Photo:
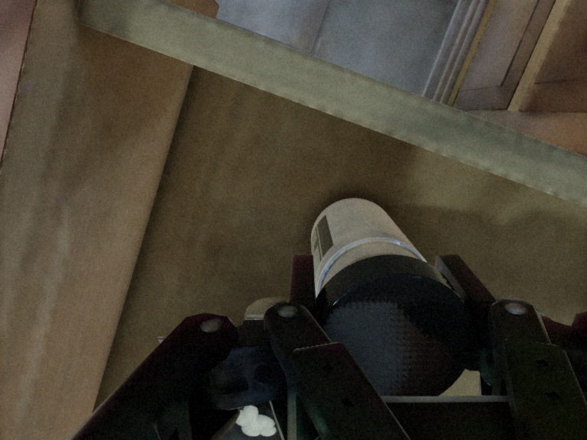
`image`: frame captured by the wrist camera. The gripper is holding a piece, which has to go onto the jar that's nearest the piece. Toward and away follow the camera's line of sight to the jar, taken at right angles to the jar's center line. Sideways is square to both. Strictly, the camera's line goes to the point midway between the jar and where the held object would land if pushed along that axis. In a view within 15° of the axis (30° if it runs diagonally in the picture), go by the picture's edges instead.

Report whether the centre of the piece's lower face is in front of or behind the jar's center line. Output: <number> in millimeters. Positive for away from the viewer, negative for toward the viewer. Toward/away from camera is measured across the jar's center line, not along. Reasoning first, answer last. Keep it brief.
Leading end at (384, 322), jar at (382, 310)
Gap along the axis ≈ 15.0 mm
Pushed straight on, it lands at (377, 302)
Its miss has a component of 9.1 px toward the viewer
Scale that way ≈ 2.86 px/mm
Offset = 9.1 / 2.86 = 3.2 mm
Answer: -3.2

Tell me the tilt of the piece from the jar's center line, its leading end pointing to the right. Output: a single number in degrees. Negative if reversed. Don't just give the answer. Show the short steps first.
Leading end at (384, 322)
10 mm back along its center line: (392, 342)
If it were straight, that would be at (390, 338)
The difference has a component of 0.0 px to the left
At about 3.65 px/mm, that's 0.0 / 3.65 = 0.0 mm
Its tail end leans asin(0.0 / 10) = 0° that way
Answer: 0

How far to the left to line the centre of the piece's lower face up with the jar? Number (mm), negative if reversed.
-0.7

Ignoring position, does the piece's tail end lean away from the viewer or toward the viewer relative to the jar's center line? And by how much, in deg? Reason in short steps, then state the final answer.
If it were straight, the piece would be seen about 26° from end-on
It's seen about 35° from end-on
Its tail end leans 35 - 26 = 9° away from the viewer, so its leading end points toward the viewer
Answer: Away, 9°
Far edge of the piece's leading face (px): (406, 379)
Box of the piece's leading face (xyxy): [309, 254, 459, 383]
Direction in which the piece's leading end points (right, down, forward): [-0.03, -0.35, 0.94]
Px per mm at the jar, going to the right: 3.1
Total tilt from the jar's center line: 8°
